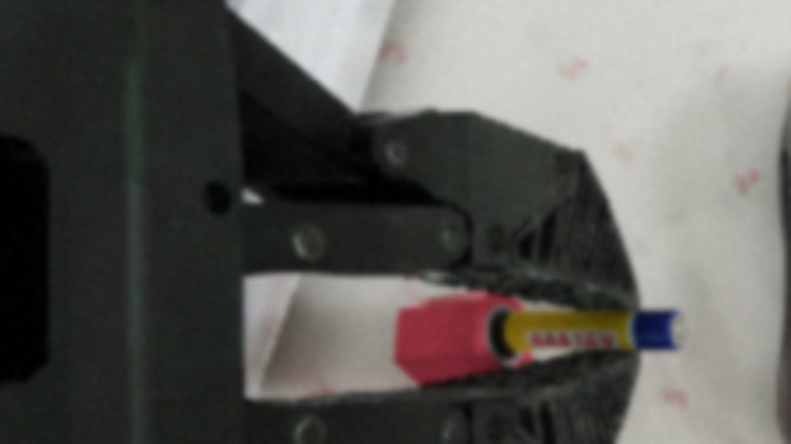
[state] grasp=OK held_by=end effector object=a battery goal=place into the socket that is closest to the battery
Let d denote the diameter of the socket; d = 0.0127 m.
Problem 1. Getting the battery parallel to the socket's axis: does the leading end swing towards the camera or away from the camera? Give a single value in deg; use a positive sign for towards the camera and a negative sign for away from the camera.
2
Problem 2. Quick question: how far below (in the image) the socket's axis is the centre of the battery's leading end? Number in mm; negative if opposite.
-1
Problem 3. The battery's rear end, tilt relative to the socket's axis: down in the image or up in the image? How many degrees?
6° down
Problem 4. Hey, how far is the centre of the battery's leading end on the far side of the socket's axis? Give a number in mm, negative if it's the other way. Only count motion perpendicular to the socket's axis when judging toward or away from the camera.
-2
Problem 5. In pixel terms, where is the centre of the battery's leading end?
(515,331)
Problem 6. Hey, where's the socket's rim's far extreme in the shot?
(521,332)
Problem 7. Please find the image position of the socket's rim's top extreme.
(501,309)
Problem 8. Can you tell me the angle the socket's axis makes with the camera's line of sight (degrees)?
55
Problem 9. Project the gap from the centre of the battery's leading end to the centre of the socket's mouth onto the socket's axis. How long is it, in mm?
4 mm
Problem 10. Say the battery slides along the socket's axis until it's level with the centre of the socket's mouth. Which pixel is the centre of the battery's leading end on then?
(501,332)
